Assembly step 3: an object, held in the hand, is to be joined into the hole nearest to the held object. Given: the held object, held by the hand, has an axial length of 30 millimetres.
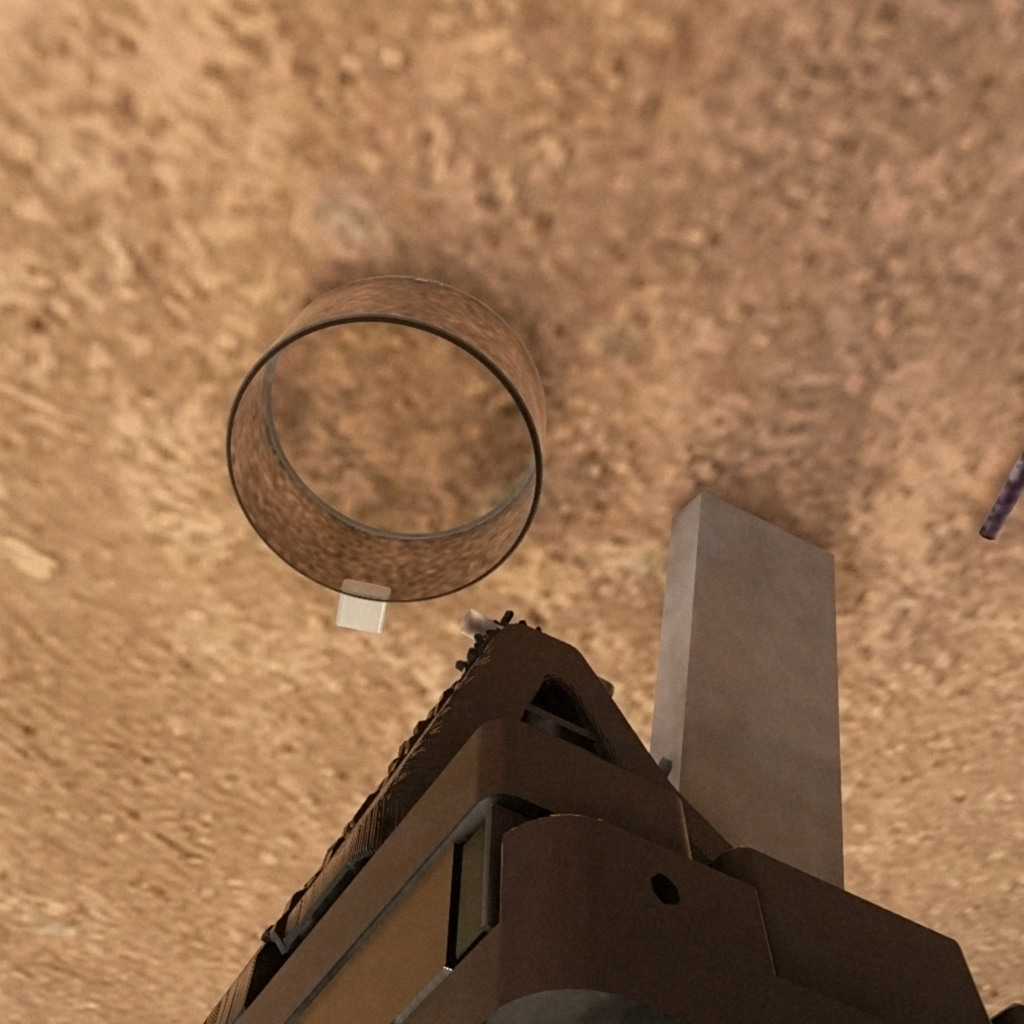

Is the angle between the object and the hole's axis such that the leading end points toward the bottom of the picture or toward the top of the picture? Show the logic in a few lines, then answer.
Leading end at (608, 695)
20 mm back along its center line: (513, 645)
If it were straight, that would be at (509, 654)
The difference has a component of 9.9 px toward the top of the picture
At about 5.8 px/mm, that's 9.9 / 5.8 = 1.7 mm
Its rear end leans asin(1.7 / 20) = 5° that way, so its leading end points toward the bottom of the picture
Answer: Down
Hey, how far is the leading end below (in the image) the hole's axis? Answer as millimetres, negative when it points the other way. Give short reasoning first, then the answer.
Leading end at (608, 695), hole at (664, 768)
Gap along the axis ≈ 14.6 mm
Pushed straight in, it lands at (676, 723)
Its miss has a component of 46.1 px toward the top of the picture
Scale that way ≈ 5.59 px/mm
Offset = 46.1 / 5.59 = 8.2 mm
Answer: -8.2
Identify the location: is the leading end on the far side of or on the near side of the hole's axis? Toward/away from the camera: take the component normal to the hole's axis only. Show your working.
Leading end at (608, 695), hole at (664, 768)
Gap along the axis ≈ 14.6 mm
Pushed straight in, it lands at (676, 723)
Its miss has a component of 3.5 px to the far side
Scale that way ≈ 2.7 px/mm
Offset = 3.5 / 2.7 = 1.3 mm
Answer: Far side
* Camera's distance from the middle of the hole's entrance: 18.4 cm
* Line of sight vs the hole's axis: 62°
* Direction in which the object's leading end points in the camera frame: [0.85, 0.48, 0.23]
